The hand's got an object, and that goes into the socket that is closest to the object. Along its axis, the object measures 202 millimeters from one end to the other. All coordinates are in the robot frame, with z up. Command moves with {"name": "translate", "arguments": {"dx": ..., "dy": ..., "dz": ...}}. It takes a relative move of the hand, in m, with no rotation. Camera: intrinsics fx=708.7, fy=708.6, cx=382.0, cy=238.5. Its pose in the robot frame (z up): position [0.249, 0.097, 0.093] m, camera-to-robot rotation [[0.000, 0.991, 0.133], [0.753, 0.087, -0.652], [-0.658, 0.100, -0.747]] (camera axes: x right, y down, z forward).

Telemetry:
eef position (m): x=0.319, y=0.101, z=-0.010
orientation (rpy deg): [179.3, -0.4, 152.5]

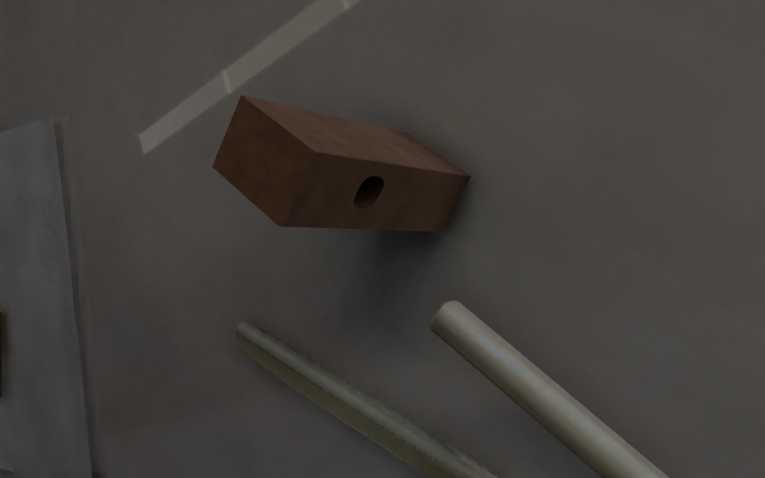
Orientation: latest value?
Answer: [179.3, -0.4, 152.5]
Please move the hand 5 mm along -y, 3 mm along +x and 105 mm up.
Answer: {"name": "translate", "arguments": {"dx": 0.003, "dy": -0.005, "dz": 0.105}}
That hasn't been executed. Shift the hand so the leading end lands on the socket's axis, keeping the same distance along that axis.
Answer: {"name": "translate", "arguments": {"dx": -0.007, "dy": 0.004, "dz": -0.005}}
